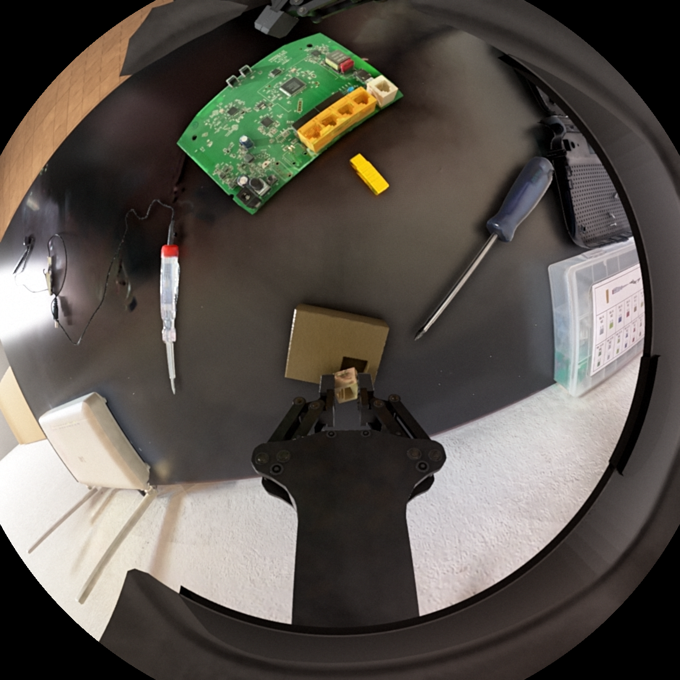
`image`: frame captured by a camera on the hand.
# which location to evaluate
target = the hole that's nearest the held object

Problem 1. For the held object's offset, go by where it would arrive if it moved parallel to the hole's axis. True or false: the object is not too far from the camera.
False
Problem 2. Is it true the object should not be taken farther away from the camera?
Yes
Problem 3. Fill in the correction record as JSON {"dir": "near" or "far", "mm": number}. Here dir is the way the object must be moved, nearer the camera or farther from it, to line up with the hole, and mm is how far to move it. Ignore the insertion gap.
{"dir": "near", "mm": 4.3}
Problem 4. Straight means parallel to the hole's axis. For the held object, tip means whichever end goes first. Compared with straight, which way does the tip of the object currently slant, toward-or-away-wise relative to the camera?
Toward the camera
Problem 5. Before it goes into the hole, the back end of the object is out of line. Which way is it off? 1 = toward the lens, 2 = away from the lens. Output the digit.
2
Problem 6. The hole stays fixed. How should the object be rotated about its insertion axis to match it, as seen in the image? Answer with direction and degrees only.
clockwise 32 degrees
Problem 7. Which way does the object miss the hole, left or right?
left
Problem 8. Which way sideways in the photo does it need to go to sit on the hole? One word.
right
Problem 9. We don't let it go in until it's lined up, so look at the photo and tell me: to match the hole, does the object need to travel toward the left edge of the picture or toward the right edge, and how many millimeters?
Toward the right edge, 5.8 mm
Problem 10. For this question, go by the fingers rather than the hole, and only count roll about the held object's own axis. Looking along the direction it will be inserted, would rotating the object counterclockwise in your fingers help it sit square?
No
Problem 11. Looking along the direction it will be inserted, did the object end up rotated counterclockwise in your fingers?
Yes
